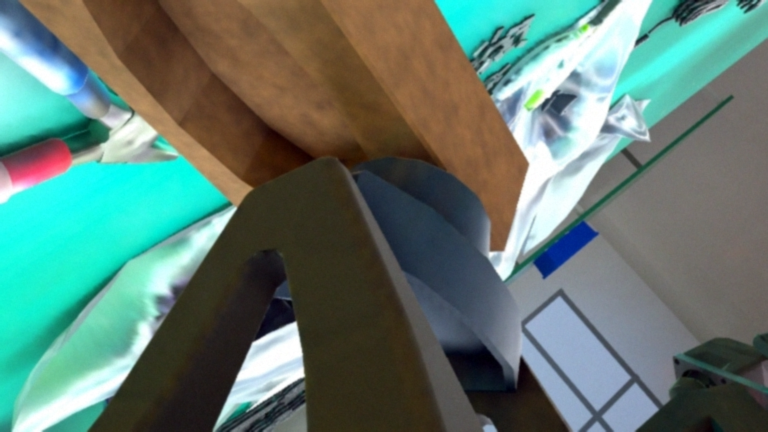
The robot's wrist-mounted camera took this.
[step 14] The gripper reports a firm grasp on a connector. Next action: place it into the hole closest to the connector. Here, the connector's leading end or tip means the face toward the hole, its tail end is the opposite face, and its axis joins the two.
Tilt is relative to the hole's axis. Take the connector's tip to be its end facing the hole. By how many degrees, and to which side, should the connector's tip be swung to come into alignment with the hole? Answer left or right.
7 degrees, right

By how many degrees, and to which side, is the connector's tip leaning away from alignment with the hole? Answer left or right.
7 degrees, left

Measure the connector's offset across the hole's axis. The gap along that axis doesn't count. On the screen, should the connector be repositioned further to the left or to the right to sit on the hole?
It should be repositioned further to the left.

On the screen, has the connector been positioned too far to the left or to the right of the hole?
It has been positioned too far to the right.

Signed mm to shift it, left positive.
32.7 mm
